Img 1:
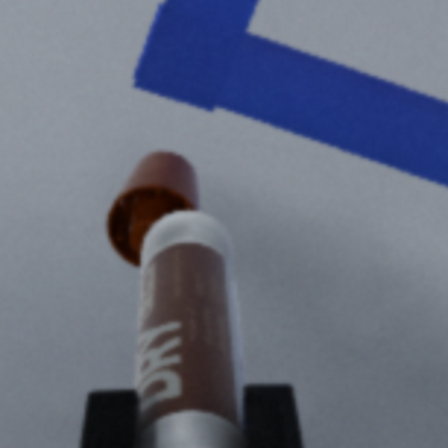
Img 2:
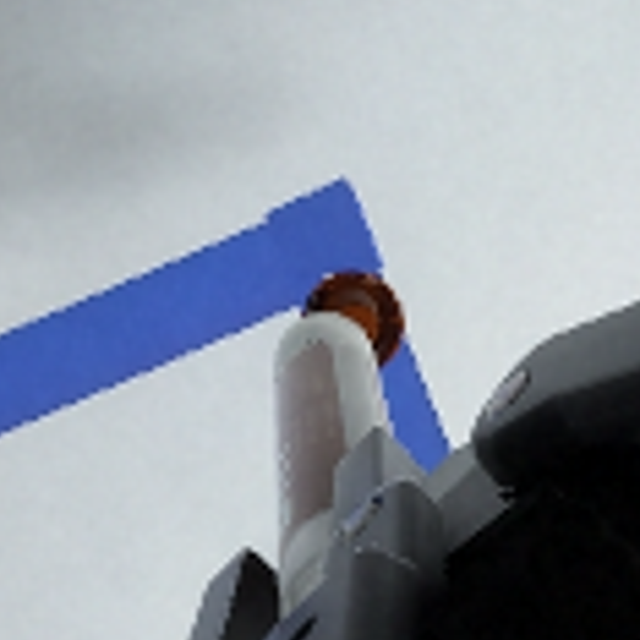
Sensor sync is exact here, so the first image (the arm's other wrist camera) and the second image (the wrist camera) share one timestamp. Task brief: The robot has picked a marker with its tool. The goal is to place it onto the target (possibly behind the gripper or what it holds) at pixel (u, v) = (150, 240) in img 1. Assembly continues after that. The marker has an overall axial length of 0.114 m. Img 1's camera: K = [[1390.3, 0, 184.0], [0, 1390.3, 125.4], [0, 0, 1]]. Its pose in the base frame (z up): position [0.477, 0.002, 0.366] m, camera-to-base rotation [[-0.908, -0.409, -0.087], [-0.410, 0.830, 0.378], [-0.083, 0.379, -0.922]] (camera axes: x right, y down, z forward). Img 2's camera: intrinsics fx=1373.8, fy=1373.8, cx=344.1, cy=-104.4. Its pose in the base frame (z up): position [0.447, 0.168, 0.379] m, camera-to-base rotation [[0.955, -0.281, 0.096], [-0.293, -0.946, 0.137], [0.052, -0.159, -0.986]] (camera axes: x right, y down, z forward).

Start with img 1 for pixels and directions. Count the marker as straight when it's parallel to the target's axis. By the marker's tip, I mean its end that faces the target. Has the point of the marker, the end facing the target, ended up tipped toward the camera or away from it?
Away from it
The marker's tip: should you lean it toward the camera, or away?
toward
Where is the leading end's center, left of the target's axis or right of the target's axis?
right
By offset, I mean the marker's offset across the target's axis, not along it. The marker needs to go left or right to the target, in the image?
Left
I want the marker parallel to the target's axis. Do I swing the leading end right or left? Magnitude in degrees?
4° right
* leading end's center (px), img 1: [187, 252]
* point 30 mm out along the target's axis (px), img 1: [133, 316]
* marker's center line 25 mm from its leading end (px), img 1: [188, 304]
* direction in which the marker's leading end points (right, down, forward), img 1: [0.00, -0.28, 0.96]
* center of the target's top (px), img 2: [355, 328]
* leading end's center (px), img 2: [323, 361]
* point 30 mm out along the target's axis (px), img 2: [366, 356]
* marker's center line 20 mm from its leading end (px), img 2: [328, 400]
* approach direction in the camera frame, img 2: [-0.05, 0.16, 0.99]
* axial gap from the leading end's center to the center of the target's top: 4.5 mm
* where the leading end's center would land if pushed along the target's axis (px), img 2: [323, 357]
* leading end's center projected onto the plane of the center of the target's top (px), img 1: [189, 241]
